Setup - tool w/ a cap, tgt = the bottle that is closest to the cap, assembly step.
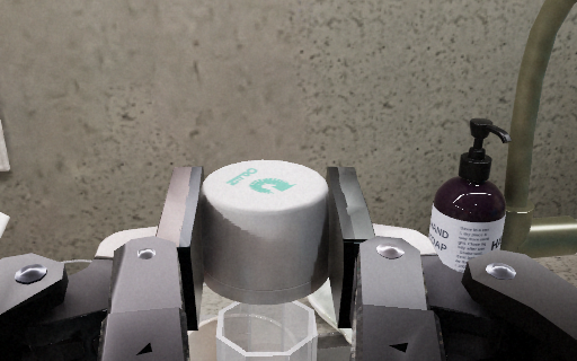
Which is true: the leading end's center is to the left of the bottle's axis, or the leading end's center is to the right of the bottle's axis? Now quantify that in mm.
0 mm

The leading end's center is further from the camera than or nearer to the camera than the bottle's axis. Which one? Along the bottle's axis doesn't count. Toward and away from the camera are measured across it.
Further

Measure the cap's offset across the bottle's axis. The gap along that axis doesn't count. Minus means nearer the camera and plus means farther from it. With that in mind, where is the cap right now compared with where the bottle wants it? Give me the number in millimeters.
+2 mm
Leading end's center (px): [265, 266]
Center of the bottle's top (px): [266, 323]
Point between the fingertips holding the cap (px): [265, 200]
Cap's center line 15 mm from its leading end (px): [265, 213]
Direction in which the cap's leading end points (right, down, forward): [-0.01, 0.91, 0.42]
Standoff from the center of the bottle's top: 15 mm
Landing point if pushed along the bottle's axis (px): [265, 317]
